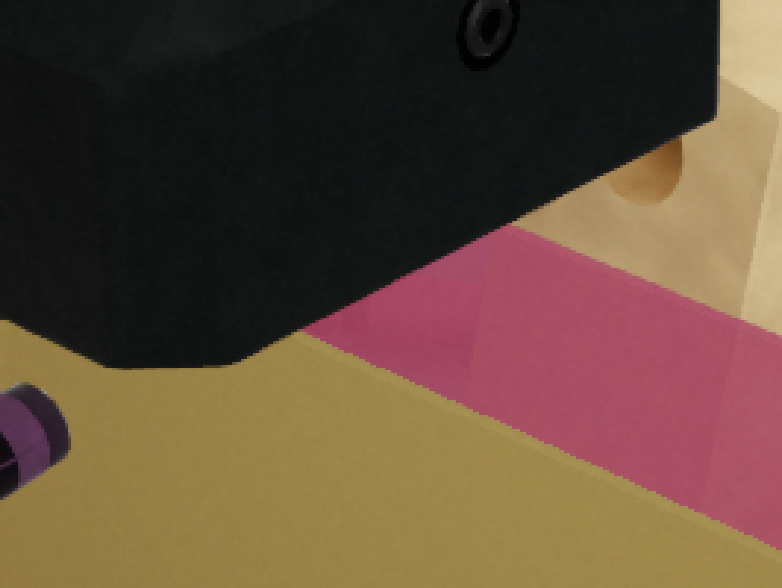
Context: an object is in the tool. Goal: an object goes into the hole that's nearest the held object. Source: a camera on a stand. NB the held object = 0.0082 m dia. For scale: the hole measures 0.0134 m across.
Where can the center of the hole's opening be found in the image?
[633, 140]
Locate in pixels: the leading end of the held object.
[42, 420]
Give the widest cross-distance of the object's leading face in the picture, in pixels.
89 px
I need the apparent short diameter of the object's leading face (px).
48 px
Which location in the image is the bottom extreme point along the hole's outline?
[658, 203]
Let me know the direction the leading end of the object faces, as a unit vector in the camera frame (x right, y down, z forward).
[0.63, -0.42, 0.65]
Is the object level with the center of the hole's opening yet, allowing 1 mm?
No
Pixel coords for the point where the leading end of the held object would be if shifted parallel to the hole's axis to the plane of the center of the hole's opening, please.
[633, 180]
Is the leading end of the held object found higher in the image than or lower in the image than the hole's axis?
Lower
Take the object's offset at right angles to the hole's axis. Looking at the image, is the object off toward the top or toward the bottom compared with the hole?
It's off toward the bottom of the image.
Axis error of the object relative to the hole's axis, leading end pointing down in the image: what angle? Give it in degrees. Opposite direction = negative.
-9
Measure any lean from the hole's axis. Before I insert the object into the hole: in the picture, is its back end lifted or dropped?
Dropped
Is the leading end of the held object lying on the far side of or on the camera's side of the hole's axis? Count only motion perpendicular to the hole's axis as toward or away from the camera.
Far side
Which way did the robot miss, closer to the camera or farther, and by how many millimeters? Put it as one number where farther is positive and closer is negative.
+2.1 mm
